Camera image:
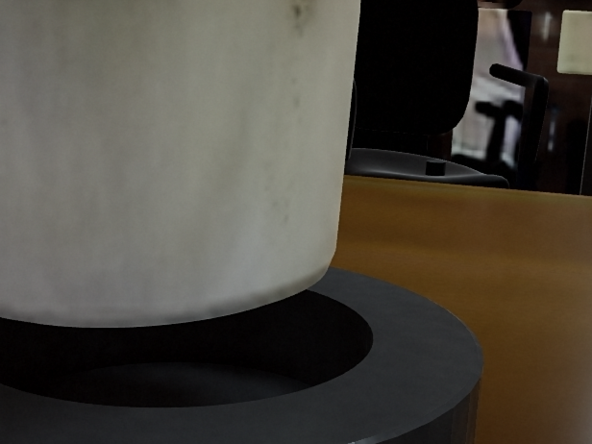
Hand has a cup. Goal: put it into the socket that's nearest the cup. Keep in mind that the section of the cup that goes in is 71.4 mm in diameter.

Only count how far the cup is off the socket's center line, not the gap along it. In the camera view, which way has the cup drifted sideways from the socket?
To the left
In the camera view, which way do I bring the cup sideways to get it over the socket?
To the right
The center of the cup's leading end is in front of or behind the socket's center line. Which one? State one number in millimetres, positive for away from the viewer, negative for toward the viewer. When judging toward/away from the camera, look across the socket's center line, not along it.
-0.4
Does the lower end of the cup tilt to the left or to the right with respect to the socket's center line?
right
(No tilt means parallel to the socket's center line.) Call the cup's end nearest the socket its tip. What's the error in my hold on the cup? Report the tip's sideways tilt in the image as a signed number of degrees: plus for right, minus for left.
4°
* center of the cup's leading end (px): [146, 275]
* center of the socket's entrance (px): [172, 326]
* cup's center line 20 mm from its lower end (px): [139, 164]
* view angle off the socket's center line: 71°
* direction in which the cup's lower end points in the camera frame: [0.00, 0.96, 0.27]
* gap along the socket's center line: 9.8 mm
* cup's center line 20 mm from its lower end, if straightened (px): [146, 164]
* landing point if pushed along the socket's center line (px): [146, 327]
